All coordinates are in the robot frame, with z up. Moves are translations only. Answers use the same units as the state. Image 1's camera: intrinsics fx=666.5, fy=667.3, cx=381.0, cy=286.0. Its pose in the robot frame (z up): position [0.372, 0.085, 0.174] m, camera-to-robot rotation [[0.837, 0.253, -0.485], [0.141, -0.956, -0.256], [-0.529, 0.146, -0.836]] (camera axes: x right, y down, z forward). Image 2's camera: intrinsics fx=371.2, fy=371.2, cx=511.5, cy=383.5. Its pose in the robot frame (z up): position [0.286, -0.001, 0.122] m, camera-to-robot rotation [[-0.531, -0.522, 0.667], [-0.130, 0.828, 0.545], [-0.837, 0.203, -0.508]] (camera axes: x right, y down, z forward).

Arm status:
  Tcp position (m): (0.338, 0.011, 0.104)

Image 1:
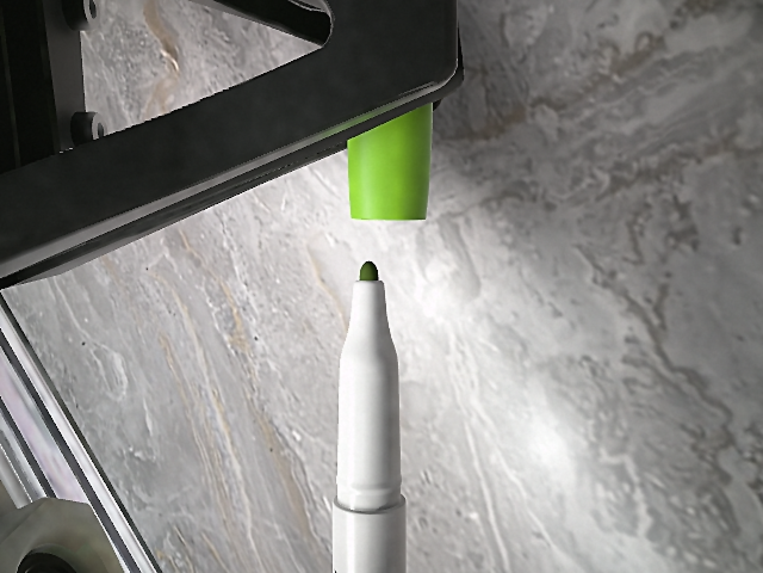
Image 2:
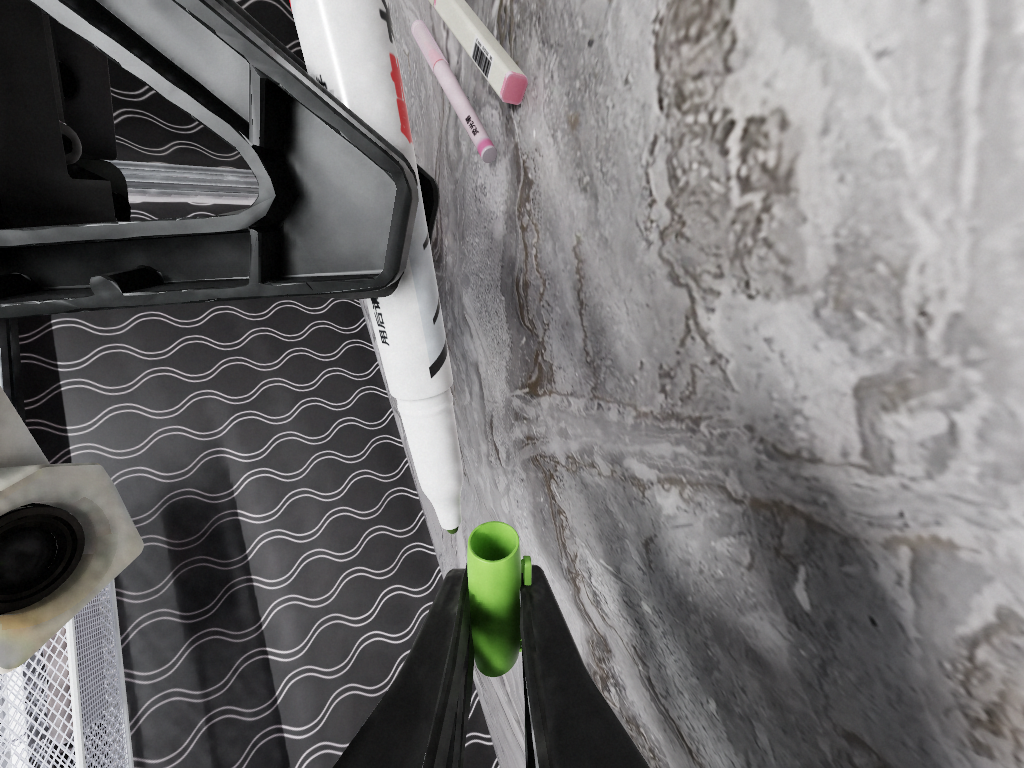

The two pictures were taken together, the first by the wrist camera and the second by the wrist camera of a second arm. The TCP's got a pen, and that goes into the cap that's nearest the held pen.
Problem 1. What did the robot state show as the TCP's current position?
(0.338, 0.011, 0.104)
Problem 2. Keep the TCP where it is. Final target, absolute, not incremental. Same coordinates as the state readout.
(0.338, 0.011, 0.104)
